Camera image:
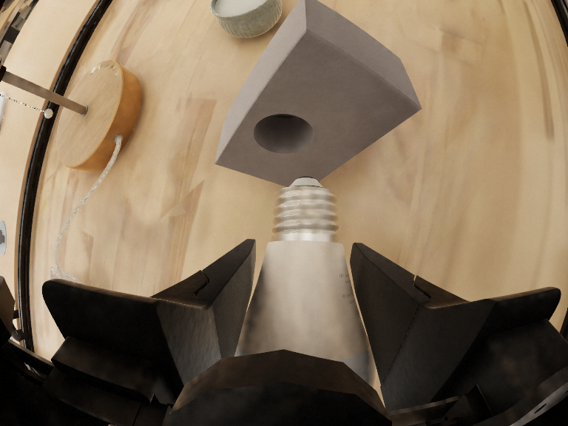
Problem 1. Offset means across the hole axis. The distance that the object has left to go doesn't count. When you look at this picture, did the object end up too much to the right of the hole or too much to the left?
right

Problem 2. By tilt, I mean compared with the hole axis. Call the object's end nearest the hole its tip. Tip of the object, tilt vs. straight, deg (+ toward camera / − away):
12°

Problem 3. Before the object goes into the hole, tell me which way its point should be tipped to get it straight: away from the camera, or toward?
Away
